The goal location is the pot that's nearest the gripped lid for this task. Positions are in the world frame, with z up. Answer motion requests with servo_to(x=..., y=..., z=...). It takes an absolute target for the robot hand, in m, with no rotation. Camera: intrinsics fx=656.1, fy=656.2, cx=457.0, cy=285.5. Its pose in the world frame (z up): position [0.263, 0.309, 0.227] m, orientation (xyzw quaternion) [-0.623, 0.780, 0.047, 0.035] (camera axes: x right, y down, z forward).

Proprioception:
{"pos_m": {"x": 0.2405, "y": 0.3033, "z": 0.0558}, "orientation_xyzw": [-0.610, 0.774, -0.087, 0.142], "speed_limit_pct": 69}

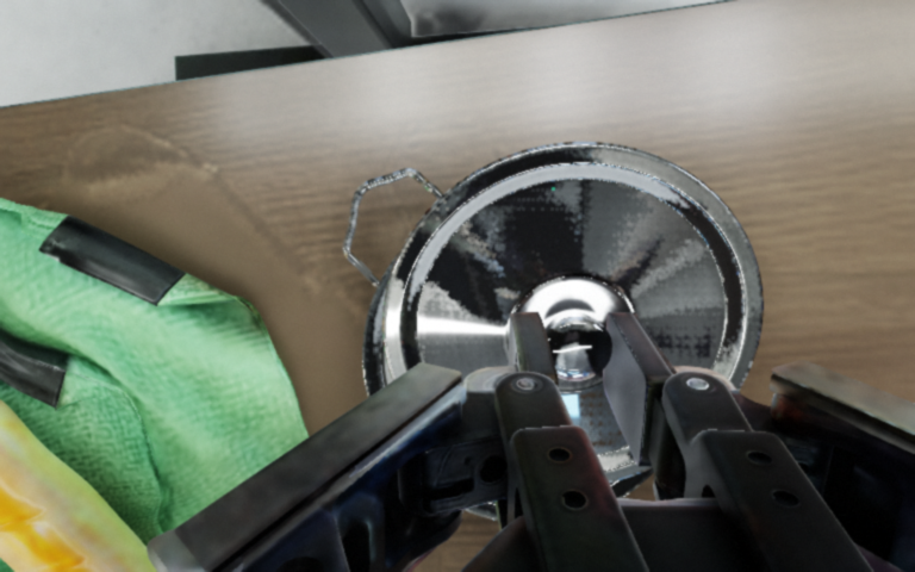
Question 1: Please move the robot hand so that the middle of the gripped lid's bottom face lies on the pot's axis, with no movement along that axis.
servo_to(x=0.2325, y=0.3173, z=0.0558)
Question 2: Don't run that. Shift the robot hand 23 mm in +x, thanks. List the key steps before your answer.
Now at {"x": 0.2405, "y": 0.3033, "z": 0.0558}
Move by {"x": 0.0230, "y": 0.0000, "z": 0.0000}
x: 0.2405 + 0.0230 = 0.2635
y: 0.3033 + 0.0000 = 0.3033
z: 0.0558 + 0.0000 = 0.0558
=> servo_to(x=0.2635, y=0.3033, z=0.0558)
